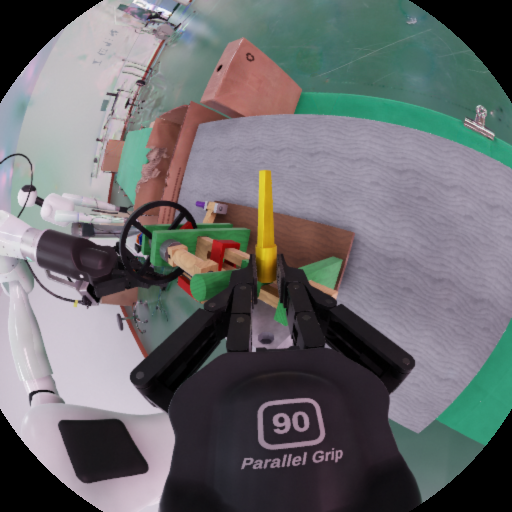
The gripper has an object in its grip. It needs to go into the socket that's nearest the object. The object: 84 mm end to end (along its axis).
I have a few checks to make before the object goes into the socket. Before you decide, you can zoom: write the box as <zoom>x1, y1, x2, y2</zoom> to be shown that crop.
<zoom>170, 190, 380, 400</zoom>
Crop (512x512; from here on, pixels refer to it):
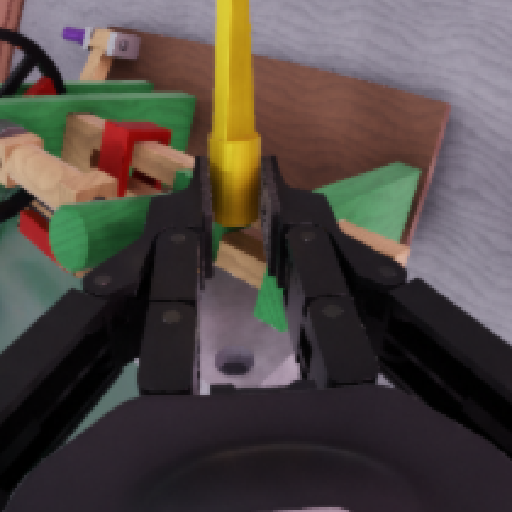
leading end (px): [234, 216]
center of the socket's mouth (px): [234, 360]
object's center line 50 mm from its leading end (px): [233, 64]
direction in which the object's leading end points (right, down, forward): [0.02, 0.95, 0.32]
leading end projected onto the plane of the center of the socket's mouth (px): [234, 366]
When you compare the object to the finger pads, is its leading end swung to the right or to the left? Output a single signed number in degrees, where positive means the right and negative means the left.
0
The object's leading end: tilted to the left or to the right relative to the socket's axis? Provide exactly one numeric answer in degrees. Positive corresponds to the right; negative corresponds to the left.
0
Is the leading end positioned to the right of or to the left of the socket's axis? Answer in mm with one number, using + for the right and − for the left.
+0.1
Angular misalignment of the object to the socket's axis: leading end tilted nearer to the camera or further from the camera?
nearer
